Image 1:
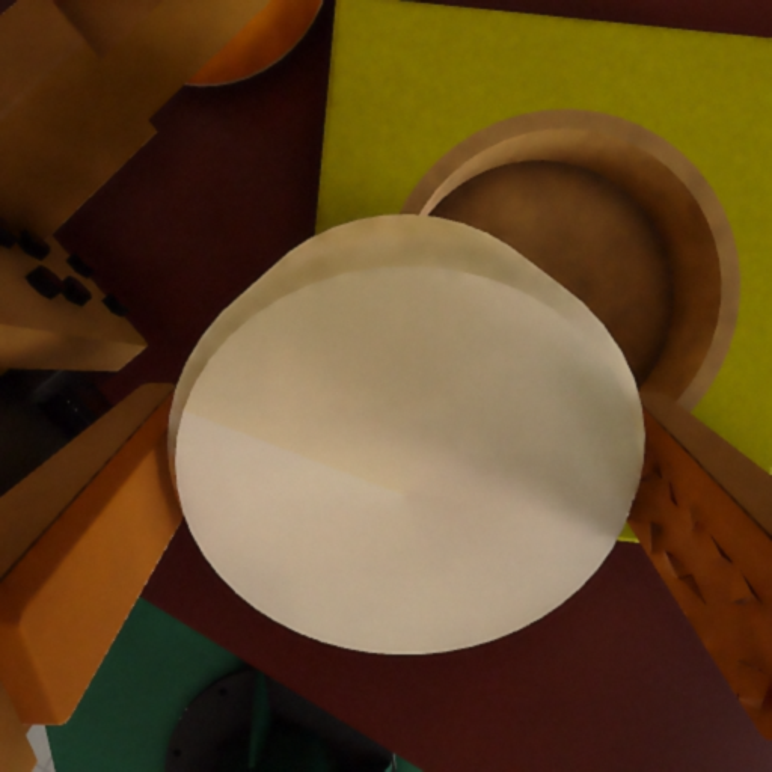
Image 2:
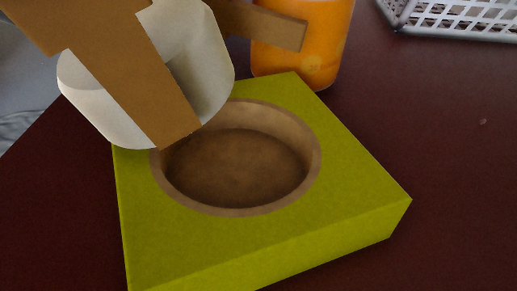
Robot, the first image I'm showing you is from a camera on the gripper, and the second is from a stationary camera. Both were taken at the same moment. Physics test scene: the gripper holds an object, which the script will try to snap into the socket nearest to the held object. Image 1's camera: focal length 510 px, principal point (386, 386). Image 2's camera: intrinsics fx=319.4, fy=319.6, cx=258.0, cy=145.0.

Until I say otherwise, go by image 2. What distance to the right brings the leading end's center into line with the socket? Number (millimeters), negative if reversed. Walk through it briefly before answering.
Leading end at (165, 91), socket at (236, 145)
Gap along the axis ≈ 11.0 mm
Pushed straight in, it lands at (170, 115)
Its miss has a component of 63.8 px to the left
Scale that way ≈ 2.79 px/mm
Offset = 63.8 / 2.79 = 22.9 mm
Final answer: 22.9

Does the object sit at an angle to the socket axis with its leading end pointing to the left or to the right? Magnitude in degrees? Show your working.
Leading end at (165, 91)
10 mm back along its center line: (152, 69)
If it were straight, that would be at (161, 65)
The difference has a component of 9.5 px to the left
At about 3.11 px/mm, that's 9.5 / 3.11 = 3.1 mm
Its tail end leans asin(3.1 / 10) = 18° that way, so its leading end points to the right
Final answer: 18° right

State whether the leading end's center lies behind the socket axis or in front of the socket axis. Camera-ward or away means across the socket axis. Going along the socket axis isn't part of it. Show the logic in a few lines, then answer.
Image 2: leading end at (165, 91), socket at (236, 145)
Image 1: leading end at (401, 399), socket at (558, 296)
Let g be the gap along the axis, d the offset away from image 2's camera, and s the offset to the right in image 2
s ≈ -22.9 mm
In image 2 it looks 19.3 mm out along the axis: 0.73 g + 0.68 d + 0.1 s = 19.3
In image 1 it looks -24.2 mm out along the axis: 0.31 g - 0.8 d + 0.51 s = -24.2
Solving: g = 11.0 mm, d = 19.9 mm
Final answer: behind

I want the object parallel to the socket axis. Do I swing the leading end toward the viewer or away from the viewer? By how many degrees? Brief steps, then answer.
Leading end at (165, 91)
10 mm back along its center line: (152, 69)
If it were straight, that would be at (161, 65)
The difference has a component of 1.5 px toward the viewer
At about 1.51 px/mm, that's 1.5 / 1.51 = 1.0 mm
Its tail end leans asin(1.0 / 10) = 6° that way, so its leading end points away from the viewer
Final answer: 6° toward
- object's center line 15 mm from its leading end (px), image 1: (403, 453)
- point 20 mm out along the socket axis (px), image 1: (610, 282)
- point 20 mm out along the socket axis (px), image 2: (237, 98)
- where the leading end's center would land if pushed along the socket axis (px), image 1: (400, 391)

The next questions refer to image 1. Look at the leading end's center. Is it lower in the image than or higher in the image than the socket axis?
lower
